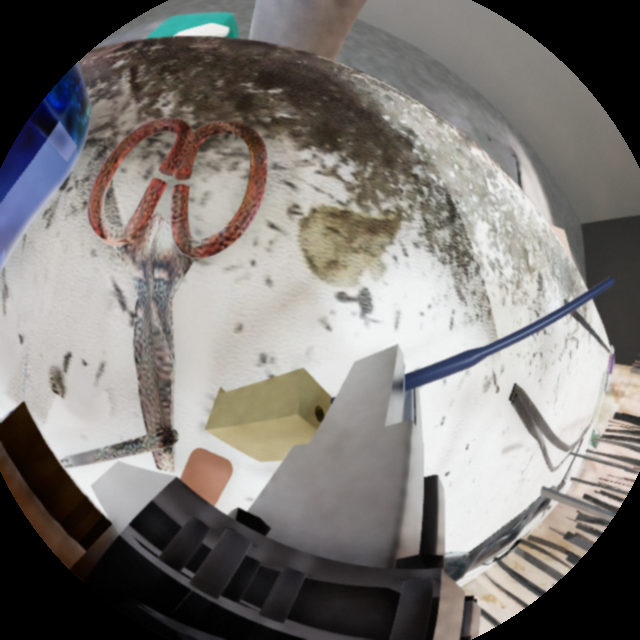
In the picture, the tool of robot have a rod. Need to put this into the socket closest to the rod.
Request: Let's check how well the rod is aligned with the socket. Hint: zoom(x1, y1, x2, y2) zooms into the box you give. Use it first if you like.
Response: zoom(280, 350, 380, 450)
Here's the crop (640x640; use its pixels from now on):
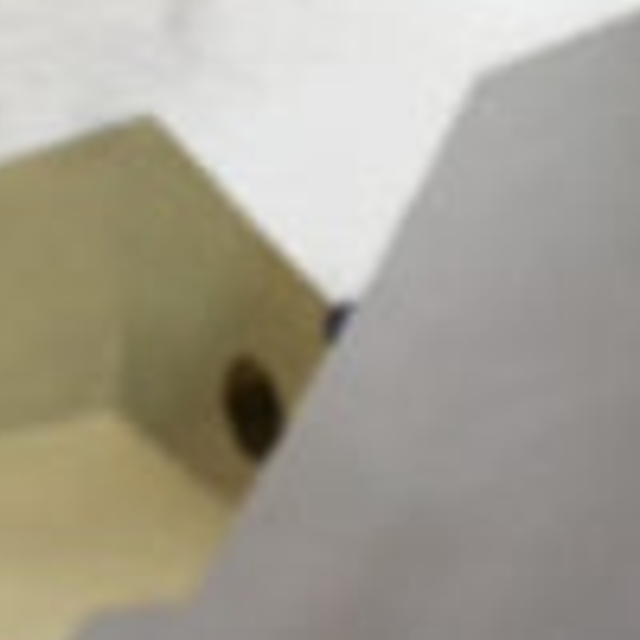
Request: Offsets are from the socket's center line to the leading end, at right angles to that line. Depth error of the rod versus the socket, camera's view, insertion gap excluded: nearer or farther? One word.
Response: farther
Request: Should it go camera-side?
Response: Yes.
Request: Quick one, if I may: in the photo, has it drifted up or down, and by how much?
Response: Up, 2.1 mm
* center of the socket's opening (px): (255, 410)
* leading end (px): (351, 346)
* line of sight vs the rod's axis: 59 degrees
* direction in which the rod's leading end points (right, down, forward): [-0.80, 0.39, 0.45]
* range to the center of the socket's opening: 8.5 cm
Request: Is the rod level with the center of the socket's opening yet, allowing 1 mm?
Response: no
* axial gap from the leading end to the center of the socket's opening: 0.54 cm
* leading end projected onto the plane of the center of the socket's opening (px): (263, 368)
